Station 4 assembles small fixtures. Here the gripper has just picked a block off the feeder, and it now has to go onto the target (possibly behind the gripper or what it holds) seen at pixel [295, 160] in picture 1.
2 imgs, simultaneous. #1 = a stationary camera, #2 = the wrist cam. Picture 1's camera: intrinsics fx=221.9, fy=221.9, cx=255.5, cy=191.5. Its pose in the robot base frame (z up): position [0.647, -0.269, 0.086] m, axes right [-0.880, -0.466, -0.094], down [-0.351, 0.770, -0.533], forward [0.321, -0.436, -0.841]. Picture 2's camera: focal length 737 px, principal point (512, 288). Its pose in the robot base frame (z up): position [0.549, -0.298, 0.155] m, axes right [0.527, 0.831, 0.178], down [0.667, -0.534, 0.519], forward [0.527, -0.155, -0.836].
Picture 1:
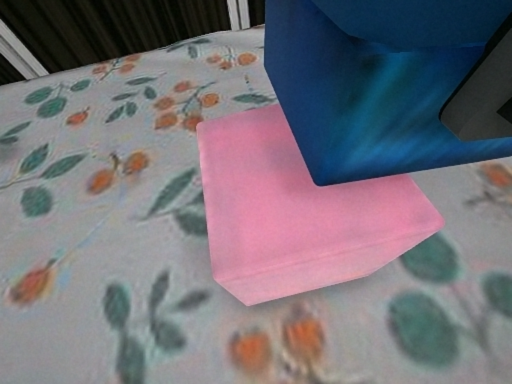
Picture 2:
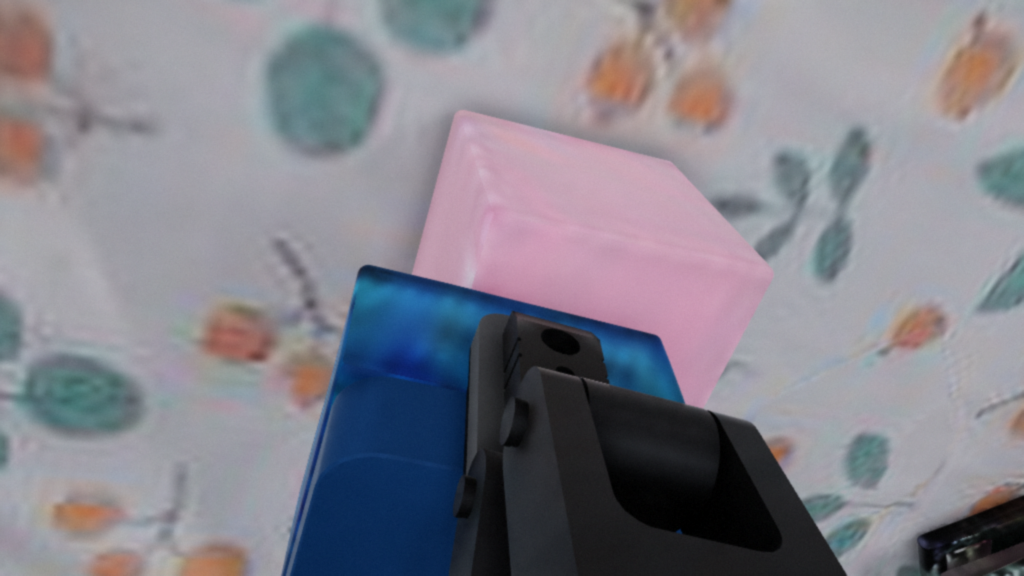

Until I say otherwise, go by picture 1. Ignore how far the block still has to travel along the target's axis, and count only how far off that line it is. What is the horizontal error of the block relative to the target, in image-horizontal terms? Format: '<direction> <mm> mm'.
right 20 mm
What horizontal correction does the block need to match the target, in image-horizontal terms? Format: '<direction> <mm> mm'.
left 20 mm
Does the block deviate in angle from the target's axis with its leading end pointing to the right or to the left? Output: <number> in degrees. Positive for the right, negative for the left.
-5
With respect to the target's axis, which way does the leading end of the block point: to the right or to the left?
Left
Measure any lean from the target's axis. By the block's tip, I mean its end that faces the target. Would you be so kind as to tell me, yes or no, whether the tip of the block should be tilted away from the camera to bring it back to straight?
Yes
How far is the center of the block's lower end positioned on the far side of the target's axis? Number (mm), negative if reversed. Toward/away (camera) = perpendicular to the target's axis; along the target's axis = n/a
22
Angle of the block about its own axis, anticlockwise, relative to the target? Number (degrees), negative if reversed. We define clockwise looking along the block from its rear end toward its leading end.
-1
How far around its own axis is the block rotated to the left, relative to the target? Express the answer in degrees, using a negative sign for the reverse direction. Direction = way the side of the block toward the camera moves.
1
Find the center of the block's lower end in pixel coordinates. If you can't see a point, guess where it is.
(369, 104)
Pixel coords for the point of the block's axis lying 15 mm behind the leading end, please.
(390, 58)
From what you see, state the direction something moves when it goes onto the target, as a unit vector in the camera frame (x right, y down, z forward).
[0.09, 0.53, 0.84]
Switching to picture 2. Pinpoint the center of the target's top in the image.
(591, 372)
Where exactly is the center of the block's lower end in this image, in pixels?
(471, 416)
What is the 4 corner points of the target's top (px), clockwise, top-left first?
(493, 213), (781, 271), (663, 490), (413, 467)
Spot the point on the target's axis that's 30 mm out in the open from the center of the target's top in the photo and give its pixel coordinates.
(630, 463)
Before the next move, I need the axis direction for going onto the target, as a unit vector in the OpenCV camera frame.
[-0.18, -0.52, 0.84]
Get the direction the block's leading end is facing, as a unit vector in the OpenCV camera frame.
[-0.07, -0.52, 0.85]
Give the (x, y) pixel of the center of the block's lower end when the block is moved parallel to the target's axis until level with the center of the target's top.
(465, 384)
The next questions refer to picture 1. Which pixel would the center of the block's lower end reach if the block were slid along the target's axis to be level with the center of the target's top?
(359, 128)
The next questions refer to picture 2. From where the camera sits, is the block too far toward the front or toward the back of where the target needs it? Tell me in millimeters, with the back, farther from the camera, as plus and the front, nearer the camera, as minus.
-8 mm
